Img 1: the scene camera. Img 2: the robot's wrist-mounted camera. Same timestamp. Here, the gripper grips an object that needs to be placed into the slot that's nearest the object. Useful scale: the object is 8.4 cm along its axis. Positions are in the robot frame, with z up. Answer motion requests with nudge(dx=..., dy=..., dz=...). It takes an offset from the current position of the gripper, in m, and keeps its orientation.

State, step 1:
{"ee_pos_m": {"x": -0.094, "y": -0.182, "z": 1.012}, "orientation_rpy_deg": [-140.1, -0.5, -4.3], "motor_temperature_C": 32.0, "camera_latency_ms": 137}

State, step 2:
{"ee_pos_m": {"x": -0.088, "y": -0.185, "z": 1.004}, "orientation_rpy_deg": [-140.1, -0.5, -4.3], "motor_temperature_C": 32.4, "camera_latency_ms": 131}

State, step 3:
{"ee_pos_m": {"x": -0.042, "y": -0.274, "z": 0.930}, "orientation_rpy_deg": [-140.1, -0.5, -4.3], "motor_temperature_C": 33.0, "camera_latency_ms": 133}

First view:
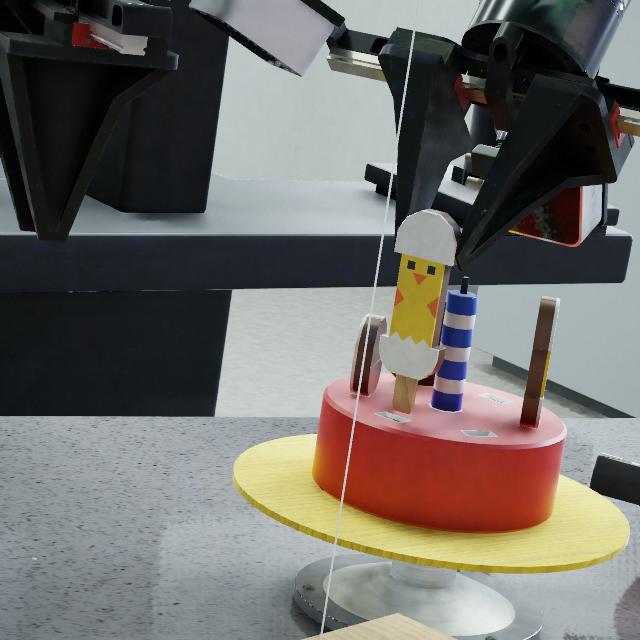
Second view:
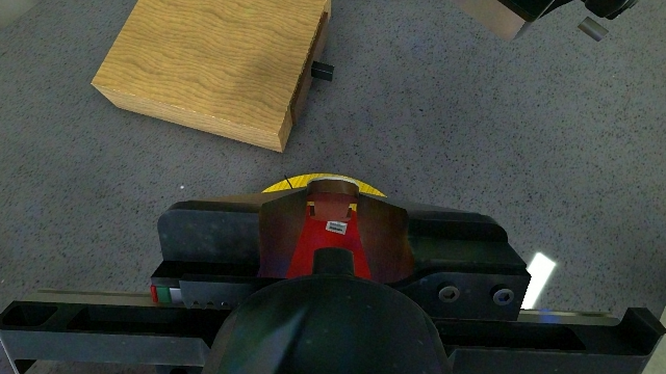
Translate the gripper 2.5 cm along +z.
nudge(dx=0.000, dy=0.000, dz=0.025)

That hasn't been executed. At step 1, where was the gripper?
{"x": -0.094, "y": -0.182, "z": 1.012}

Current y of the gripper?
-0.274 m
